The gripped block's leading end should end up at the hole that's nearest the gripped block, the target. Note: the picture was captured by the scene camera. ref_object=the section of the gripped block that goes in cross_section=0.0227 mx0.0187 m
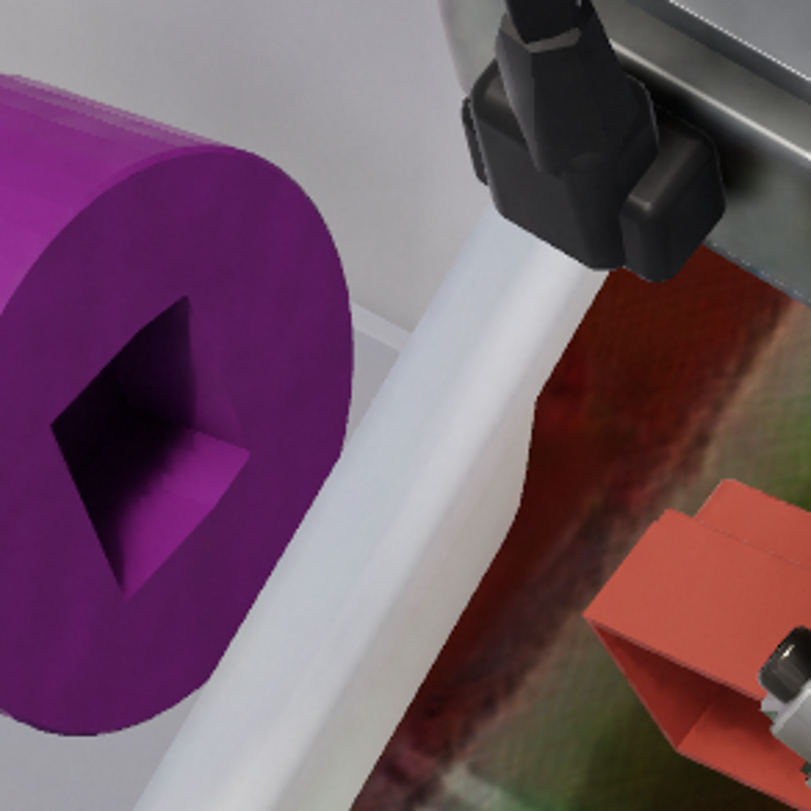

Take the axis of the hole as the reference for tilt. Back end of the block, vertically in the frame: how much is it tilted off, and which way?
3°, down
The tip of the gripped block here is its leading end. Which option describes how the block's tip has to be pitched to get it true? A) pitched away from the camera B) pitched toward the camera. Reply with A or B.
B
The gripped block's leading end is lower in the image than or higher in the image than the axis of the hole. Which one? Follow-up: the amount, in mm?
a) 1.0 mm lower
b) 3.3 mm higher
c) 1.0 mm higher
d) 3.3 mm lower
b
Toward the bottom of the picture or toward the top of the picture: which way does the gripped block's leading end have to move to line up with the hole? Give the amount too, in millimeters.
Down, 3.3 mm
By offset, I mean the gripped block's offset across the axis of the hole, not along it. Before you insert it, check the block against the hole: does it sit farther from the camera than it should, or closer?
Farther
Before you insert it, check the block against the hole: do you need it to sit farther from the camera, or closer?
Closer
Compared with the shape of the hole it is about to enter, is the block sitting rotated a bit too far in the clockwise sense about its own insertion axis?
No
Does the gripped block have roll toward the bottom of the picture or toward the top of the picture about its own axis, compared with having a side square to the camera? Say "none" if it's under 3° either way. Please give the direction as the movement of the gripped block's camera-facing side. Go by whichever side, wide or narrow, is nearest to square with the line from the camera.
Up
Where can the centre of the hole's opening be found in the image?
(154, 444)
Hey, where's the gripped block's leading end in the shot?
(688, 606)
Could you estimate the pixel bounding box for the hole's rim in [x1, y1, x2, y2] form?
[49, 284, 255, 602]
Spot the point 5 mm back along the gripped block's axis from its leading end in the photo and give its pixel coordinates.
(728, 624)
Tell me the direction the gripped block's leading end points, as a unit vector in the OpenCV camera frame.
[-0.68, -0.29, 0.68]
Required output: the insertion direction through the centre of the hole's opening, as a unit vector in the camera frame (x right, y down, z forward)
[-0.73, -0.25, 0.63]
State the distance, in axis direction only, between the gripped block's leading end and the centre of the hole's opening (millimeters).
64.5 mm
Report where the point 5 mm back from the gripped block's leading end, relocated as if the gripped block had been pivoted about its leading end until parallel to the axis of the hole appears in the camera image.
(731, 622)
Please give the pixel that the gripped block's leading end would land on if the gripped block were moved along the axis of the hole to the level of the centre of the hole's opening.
(173, 415)
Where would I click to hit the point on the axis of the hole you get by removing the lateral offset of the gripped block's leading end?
(668, 637)
